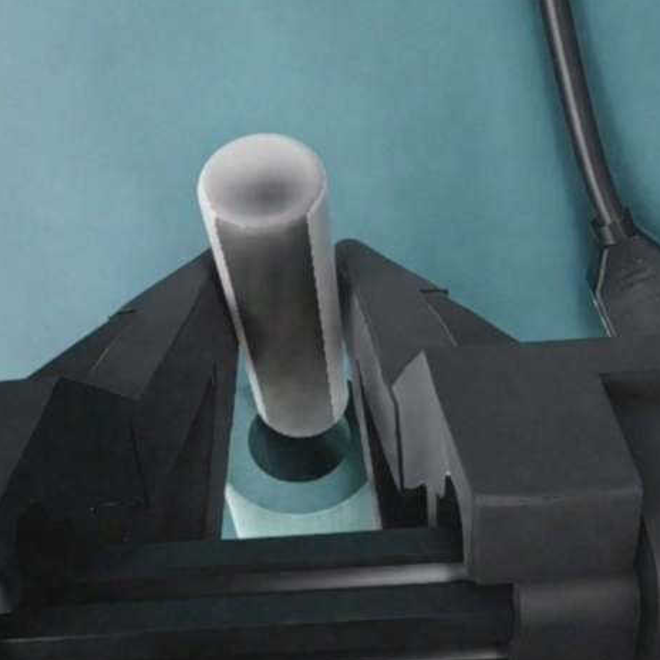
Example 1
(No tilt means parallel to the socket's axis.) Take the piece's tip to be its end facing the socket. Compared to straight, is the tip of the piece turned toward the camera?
No
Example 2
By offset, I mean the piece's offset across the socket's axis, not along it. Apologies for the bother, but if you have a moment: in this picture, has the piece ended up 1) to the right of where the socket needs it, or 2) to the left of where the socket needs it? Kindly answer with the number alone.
1
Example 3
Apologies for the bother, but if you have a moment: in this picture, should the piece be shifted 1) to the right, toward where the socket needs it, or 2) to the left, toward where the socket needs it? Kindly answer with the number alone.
2
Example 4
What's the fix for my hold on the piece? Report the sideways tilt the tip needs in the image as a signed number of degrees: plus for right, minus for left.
-2°
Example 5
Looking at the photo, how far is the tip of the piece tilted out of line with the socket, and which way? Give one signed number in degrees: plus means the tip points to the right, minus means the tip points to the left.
2°
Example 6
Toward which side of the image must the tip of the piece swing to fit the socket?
Left
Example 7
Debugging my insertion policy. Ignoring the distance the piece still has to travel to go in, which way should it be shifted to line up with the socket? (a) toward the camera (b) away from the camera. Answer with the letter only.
a
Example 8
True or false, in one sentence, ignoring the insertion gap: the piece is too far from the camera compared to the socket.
True, it is too far from the camera.
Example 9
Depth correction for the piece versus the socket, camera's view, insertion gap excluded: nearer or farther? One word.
nearer
